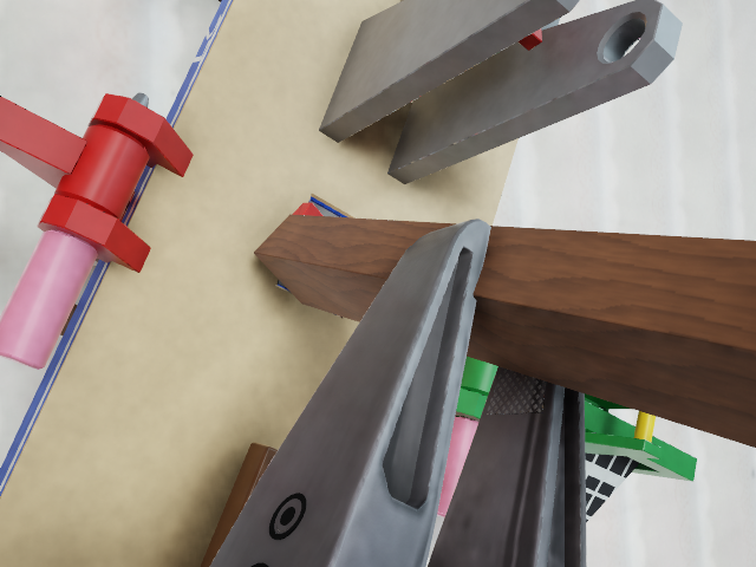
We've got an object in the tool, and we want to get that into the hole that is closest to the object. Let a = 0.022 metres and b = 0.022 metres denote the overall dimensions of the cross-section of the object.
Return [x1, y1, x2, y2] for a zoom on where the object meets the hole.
[70, 70, 410, 410]
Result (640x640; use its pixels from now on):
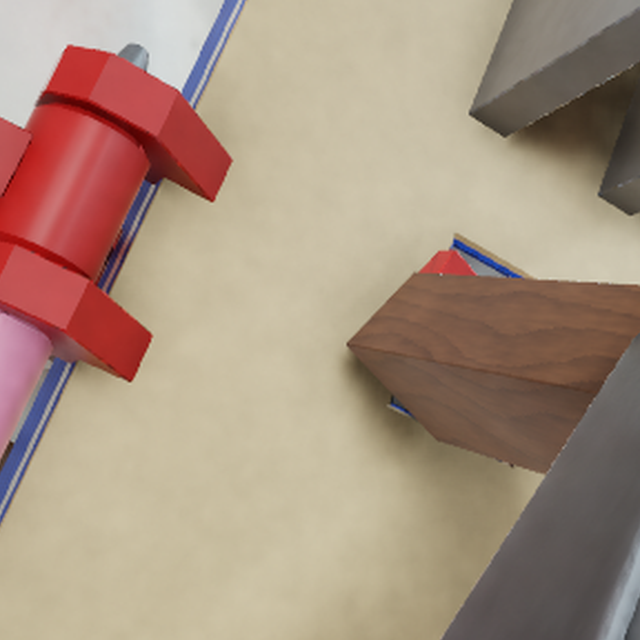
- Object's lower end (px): x=434, y=342
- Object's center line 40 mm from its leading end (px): x=557, y=362
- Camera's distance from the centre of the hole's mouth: 22.7 cm
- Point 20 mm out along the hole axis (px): x=546, y=335
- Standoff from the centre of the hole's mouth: 6.1 mm
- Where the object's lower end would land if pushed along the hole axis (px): x=417, y=346

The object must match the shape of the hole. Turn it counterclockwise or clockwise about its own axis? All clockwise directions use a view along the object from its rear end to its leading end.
Counterclockwise

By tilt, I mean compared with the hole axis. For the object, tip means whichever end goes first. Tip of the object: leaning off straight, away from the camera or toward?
Away

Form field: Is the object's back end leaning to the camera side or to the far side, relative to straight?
The back end leans 5° to the camera side.

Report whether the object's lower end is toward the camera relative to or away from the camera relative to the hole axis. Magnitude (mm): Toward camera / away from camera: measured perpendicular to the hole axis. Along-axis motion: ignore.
Toward, 11.8 mm

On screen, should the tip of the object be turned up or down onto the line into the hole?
down

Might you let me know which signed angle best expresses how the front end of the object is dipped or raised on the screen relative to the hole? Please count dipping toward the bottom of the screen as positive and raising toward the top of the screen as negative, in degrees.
-10°
